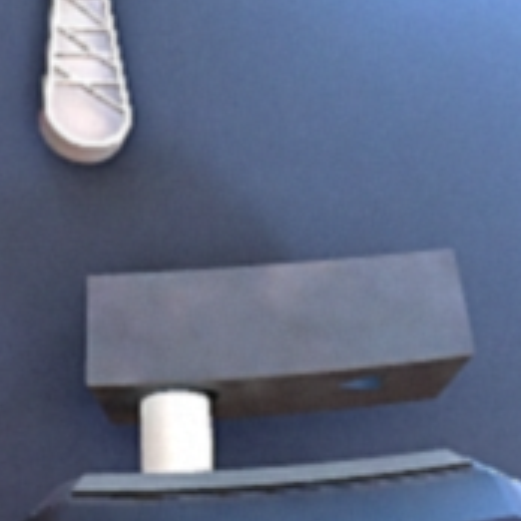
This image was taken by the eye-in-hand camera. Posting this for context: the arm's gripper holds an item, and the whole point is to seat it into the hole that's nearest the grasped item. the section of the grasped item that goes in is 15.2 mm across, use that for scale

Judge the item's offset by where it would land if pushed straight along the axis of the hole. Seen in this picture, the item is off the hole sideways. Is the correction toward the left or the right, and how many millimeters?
Toward the right, 2.2 mm

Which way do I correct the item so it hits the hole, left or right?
right
